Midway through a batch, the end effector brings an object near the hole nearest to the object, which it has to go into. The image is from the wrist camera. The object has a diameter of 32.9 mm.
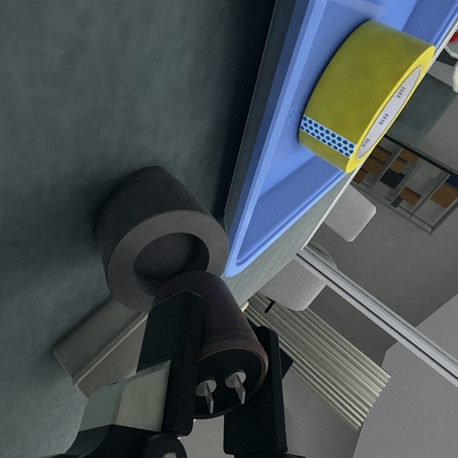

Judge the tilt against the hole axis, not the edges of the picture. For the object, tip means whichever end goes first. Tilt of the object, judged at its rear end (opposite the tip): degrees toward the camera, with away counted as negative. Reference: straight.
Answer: 7°
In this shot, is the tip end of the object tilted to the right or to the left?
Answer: It's tilted to the right.
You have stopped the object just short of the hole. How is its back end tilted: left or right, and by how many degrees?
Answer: Left, 4°
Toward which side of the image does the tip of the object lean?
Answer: Right
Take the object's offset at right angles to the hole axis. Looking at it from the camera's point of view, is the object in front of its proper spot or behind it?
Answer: behind
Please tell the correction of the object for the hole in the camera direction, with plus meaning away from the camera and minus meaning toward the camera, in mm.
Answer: -7 mm
